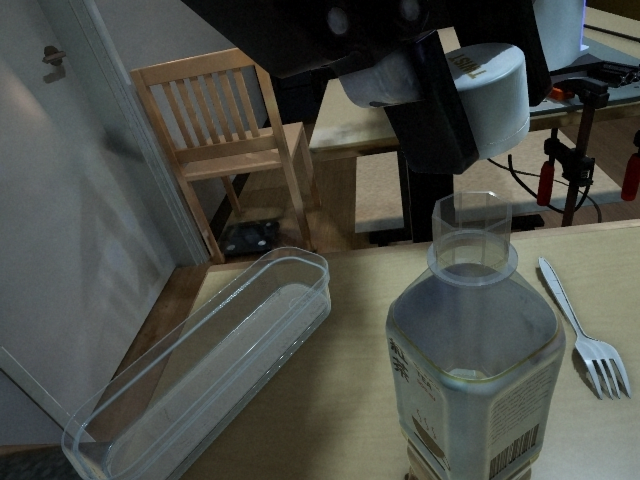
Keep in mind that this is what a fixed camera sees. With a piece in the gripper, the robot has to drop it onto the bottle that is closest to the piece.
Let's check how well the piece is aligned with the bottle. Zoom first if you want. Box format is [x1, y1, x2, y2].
[350, 10, 600, 260]
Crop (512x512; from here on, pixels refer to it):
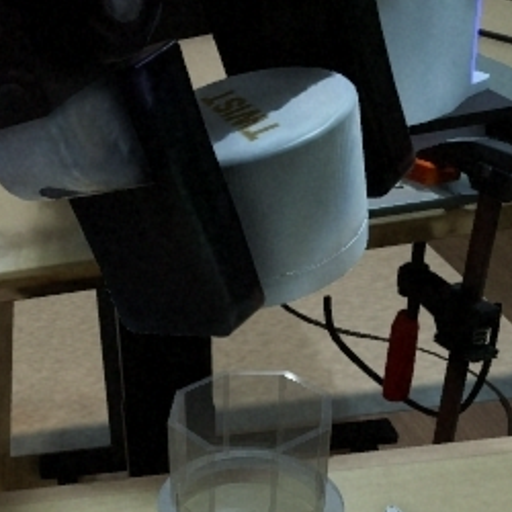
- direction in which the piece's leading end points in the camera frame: [0.33, 0.71, 0.63]

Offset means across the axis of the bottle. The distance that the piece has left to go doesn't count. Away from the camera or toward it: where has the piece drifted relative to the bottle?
Away from it

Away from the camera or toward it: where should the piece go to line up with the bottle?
Toward it
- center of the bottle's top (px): [248, 408]
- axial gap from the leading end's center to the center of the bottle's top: 25 mm
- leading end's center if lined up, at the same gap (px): [251, 266]

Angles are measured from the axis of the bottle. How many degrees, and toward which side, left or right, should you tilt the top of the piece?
6 degrees, right

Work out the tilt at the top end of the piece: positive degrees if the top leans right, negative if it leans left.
-6°
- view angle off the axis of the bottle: 57°

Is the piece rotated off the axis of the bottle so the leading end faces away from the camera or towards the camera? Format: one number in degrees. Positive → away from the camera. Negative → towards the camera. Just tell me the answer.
+8

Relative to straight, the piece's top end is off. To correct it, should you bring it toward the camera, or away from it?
away
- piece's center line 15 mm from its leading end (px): [244, 157]
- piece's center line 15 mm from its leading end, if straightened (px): [255, 150]
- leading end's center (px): [253, 249]
